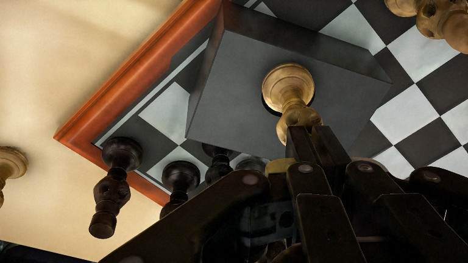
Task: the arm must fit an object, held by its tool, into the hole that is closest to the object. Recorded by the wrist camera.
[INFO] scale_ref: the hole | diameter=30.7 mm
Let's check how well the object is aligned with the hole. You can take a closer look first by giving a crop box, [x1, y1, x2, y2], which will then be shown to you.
[230, 10, 370, 150]
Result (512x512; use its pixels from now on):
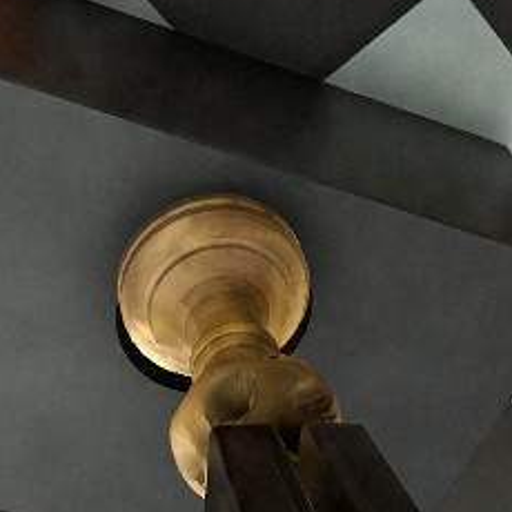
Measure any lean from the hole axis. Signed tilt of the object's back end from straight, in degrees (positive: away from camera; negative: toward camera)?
-2°
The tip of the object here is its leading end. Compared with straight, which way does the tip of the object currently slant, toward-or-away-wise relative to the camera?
Away from the camera
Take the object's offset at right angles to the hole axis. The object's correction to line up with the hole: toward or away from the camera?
Away
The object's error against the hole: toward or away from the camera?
Toward
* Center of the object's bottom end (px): [209, 276]
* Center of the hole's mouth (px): [213, 312]
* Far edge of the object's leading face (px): [231, 351]
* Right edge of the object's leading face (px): [300, 247]
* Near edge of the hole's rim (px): [189, 228]
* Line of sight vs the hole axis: 33°
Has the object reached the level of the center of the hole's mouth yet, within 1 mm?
Yes
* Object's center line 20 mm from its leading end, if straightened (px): [230, 346]
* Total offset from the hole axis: 7.0 mm
